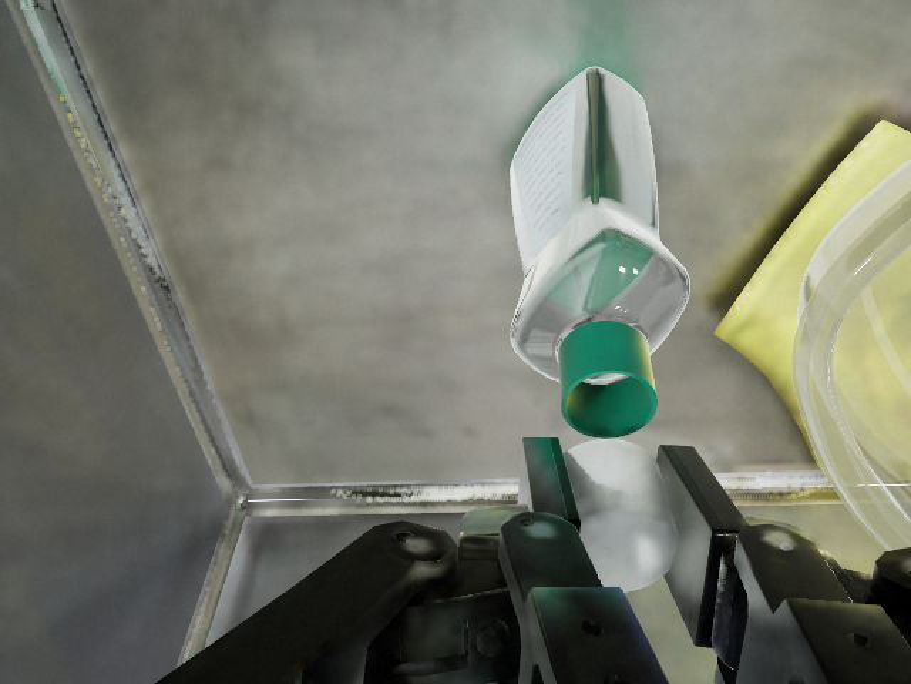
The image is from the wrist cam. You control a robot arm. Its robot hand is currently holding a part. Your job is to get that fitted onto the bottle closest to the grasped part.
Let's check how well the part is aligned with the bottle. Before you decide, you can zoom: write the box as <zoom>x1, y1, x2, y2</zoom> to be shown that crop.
<zoom>490, 320, 770, 600</zoom>
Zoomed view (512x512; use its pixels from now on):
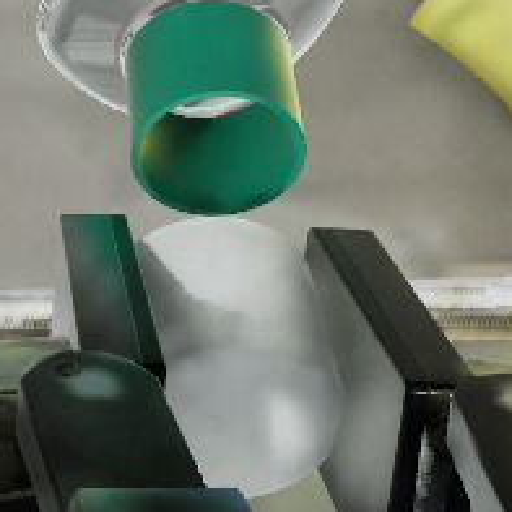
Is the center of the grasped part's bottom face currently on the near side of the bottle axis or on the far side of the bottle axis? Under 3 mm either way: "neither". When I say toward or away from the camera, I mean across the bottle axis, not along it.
far side
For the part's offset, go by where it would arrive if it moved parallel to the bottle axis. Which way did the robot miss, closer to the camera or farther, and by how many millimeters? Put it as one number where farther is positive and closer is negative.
+4 mm
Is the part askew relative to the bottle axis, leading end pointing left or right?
left
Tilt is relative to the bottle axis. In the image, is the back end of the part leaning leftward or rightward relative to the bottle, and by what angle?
Rightward, 4°
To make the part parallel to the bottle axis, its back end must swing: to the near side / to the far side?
far side
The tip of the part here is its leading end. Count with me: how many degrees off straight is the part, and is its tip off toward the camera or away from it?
5 degrees, away from the camera.
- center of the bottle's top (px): (218, 156)
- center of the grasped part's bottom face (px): (206, 295)
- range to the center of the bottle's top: 17.8 cm
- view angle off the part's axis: 45 degrees
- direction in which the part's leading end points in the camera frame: [0.00, -0.57, 0.82]
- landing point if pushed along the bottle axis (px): (194, 181)
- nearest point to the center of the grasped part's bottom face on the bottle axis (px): (232, 269)
